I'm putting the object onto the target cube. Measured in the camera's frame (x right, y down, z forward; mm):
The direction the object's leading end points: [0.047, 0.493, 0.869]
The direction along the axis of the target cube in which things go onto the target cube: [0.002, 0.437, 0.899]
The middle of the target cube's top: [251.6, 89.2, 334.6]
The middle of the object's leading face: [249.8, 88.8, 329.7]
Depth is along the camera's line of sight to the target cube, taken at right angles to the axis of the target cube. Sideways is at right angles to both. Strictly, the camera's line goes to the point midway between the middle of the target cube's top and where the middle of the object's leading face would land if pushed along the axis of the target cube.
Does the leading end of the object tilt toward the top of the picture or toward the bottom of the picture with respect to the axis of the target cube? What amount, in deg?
4° down

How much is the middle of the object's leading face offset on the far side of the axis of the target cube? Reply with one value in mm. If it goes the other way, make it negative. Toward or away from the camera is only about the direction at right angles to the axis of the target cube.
-2.2

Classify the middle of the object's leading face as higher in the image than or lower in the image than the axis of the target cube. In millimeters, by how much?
1.2 mm lower

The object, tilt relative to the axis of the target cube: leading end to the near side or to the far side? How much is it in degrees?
2° to the far side
